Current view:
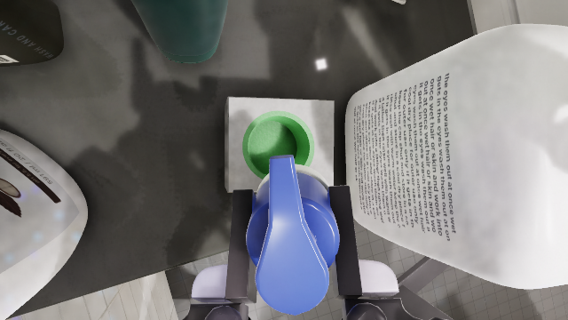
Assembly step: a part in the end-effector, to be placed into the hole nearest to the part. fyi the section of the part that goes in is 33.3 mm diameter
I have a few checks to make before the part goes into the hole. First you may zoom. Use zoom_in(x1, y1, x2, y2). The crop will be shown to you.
zoom_in(200, 40, 480, 320)
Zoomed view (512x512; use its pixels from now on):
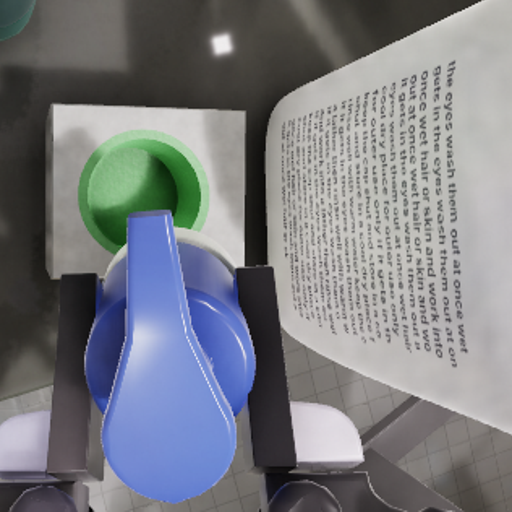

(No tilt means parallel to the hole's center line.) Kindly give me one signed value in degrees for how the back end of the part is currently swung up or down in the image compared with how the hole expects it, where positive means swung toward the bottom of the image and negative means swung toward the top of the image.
+13°

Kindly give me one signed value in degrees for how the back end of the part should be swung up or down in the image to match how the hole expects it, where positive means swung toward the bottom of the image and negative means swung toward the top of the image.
-13°

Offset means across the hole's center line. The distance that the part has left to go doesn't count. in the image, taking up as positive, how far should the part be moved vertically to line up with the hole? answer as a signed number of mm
+23.6 mm

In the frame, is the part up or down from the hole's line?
It's down from the line in the frame.

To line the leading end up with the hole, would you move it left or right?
Right

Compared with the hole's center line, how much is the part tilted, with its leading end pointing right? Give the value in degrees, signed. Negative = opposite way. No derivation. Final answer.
+14

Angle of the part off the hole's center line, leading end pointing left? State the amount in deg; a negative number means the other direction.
-14

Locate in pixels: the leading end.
(173, 292)

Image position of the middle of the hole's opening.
(145, 196)

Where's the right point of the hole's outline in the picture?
(201, 196)

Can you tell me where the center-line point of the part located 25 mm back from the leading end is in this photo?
(172, 336)

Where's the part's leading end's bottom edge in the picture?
(173, 356)

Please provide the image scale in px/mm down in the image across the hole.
3.3

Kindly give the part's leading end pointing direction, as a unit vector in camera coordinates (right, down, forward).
[0.03, -0.24, 0.97]

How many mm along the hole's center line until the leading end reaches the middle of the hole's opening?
Unclear from nearly end-on: about 29 to 48 mm. A look from the side would settle it.

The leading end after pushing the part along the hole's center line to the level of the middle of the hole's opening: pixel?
(141, 274)
